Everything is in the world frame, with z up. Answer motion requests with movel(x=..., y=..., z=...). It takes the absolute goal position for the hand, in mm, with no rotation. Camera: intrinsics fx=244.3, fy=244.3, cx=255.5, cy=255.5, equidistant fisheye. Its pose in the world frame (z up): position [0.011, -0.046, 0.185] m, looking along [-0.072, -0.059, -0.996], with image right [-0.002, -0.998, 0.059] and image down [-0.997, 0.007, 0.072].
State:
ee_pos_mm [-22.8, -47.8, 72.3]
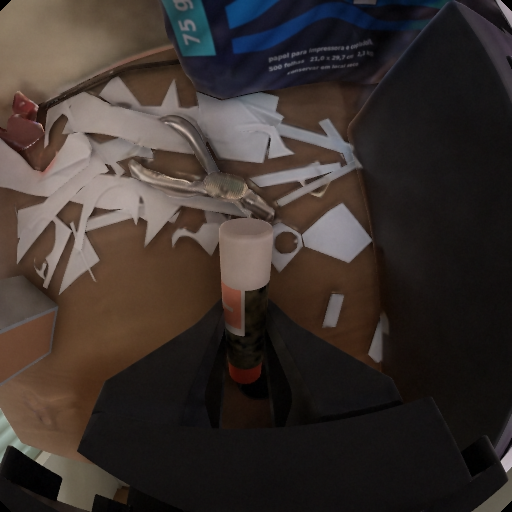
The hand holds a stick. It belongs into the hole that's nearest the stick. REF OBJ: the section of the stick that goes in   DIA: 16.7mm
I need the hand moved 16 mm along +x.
movel(x=-6.8, y=-47.8, z=72.3)
